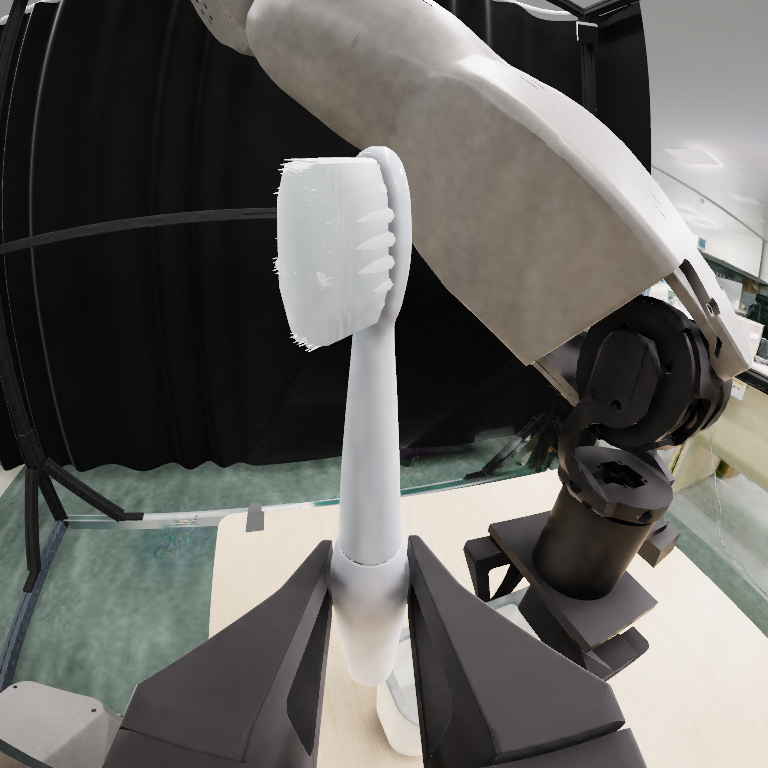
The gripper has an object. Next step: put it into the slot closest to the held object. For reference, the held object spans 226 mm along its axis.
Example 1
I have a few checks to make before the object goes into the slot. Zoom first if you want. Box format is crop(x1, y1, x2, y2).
crop(230, 438, 560, 768)
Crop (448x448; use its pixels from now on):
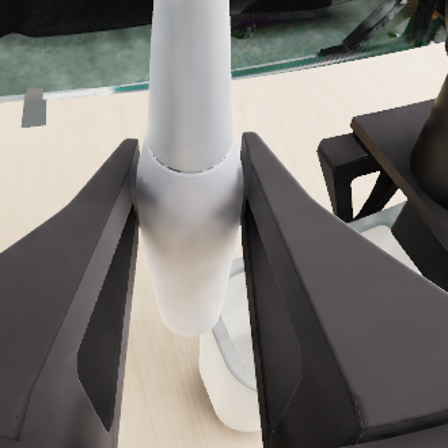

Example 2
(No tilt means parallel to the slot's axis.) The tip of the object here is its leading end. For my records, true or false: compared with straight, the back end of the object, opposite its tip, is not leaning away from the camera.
True

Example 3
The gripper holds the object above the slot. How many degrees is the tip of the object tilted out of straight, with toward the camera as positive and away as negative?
-12°

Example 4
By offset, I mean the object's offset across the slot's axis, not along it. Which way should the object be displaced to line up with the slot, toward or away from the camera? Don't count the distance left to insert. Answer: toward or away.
away

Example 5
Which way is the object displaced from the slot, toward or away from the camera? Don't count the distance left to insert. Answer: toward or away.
toward

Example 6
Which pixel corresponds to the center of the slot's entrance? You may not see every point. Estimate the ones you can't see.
[258, 324]

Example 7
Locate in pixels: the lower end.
[189, 310]

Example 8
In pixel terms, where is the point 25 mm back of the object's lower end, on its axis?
[189, 297]

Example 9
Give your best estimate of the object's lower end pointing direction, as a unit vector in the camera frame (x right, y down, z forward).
[-0.03, 0.82, 0.57]

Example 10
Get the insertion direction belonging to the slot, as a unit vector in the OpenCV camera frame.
[-0.05, 0.92, 0.38]

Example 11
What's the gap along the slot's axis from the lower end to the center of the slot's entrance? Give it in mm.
23 mm

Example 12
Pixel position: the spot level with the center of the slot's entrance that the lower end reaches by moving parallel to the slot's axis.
[188, 330]
